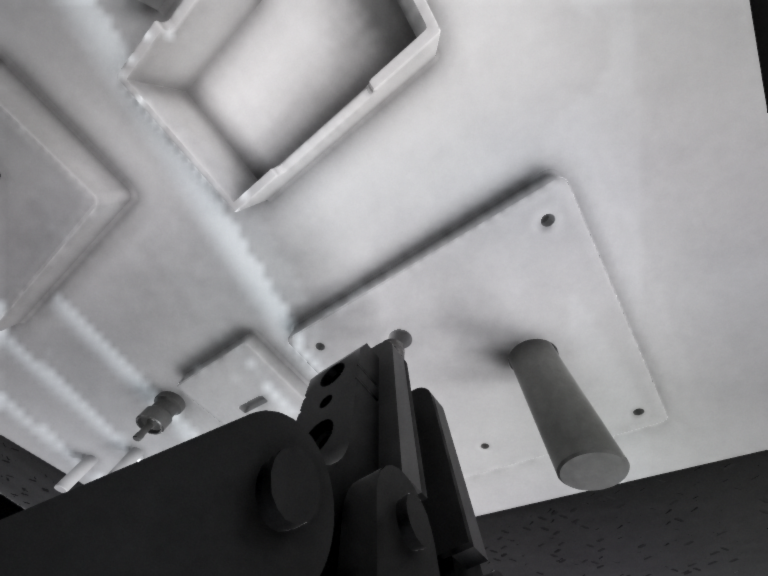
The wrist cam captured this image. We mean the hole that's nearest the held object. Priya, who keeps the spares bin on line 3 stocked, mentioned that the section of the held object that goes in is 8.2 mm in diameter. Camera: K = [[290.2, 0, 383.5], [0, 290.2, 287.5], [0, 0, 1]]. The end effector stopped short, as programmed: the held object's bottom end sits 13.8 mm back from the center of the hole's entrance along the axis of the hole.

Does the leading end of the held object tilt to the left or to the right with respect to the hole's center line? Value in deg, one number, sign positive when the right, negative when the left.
-1
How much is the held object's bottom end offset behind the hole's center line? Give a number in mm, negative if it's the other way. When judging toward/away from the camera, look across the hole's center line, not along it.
-6.4
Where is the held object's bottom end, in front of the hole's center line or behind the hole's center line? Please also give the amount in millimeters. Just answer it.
6.4 mm in front
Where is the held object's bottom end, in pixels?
[392, 348]
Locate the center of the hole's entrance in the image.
[399, 339]
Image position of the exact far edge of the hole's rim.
[398, 348]
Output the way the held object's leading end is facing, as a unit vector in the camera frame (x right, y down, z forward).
[0.08, -0.42, 0.90]
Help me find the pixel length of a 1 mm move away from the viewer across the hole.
2.1
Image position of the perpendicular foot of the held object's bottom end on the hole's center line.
[397, 364]
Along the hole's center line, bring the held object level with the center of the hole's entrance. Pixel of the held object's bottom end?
[395, 324]
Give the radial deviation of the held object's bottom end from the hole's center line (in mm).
6.8
